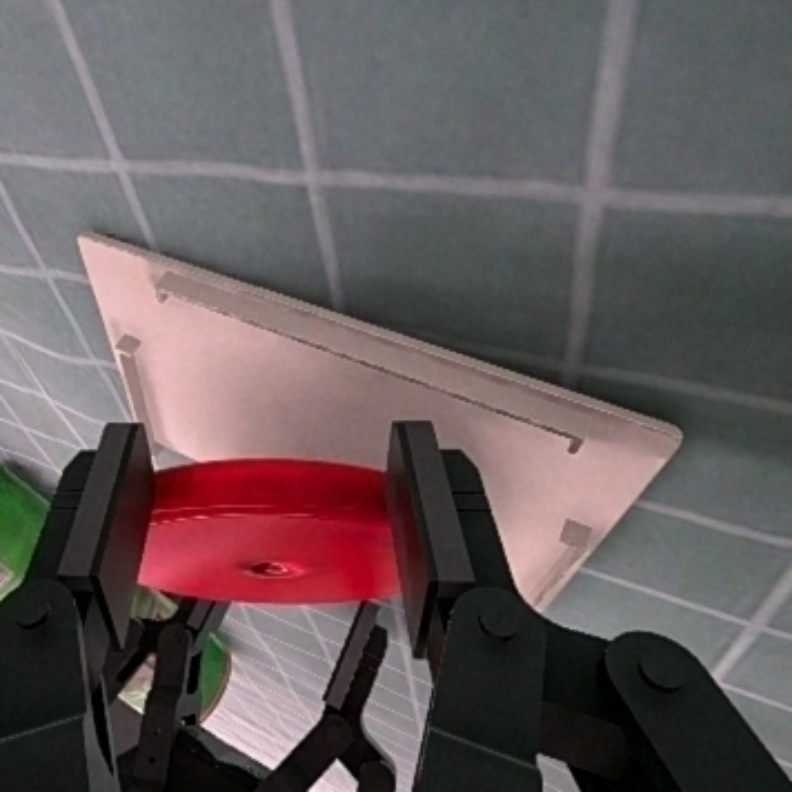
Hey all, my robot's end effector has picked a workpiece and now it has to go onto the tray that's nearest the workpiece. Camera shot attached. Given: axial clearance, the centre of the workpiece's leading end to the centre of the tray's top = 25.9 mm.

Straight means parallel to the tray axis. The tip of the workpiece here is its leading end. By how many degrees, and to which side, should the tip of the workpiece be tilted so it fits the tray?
27° to the right
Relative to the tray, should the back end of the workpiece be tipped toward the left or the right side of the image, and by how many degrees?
Toward the left side, 27 degrees
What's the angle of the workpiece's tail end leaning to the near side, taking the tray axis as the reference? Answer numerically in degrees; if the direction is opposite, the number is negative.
-1
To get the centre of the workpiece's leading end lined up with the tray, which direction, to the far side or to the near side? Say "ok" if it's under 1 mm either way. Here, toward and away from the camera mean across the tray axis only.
near side
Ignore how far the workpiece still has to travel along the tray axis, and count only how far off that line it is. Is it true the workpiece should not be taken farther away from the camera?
Yes
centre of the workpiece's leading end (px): (273, 524)
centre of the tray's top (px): (320, 438)
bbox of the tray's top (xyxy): [65, 229, 697, 616]
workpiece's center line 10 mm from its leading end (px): (273, 561)
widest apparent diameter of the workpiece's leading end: 367 px
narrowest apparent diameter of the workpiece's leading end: 114 px
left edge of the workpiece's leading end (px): (94, 511)
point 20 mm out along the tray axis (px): (288, 496)
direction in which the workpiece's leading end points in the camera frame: [0.04, -0.87, 0.49]
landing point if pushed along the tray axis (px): (314, 449)
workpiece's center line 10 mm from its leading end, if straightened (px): (256, 555)
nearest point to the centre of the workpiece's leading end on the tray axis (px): (278, 514)
